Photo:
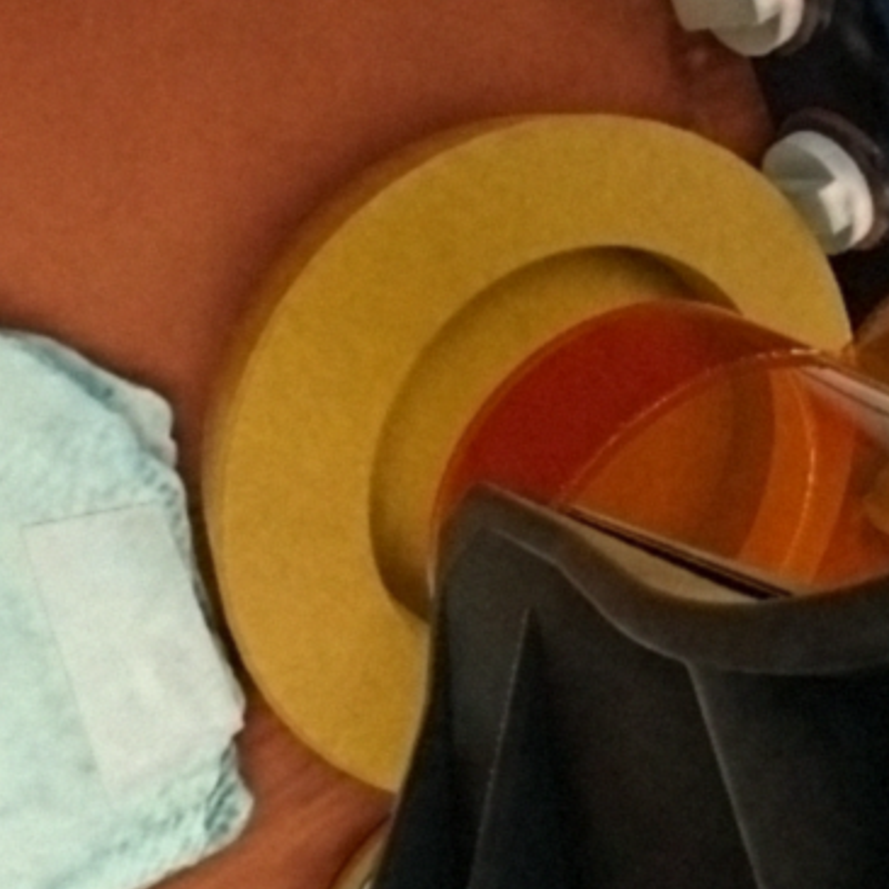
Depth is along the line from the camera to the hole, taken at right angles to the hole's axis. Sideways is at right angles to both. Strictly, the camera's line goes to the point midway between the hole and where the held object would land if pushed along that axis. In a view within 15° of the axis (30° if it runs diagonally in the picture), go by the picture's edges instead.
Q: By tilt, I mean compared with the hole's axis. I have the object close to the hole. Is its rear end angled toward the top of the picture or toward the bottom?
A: Bottom
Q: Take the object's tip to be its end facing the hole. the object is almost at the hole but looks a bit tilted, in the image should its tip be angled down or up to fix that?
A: its tip should be angled down.
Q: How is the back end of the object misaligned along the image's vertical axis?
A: Tilted down
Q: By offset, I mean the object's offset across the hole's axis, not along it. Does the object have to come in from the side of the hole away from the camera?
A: Yes
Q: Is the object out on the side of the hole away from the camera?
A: Yes
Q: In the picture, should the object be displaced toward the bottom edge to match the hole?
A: No
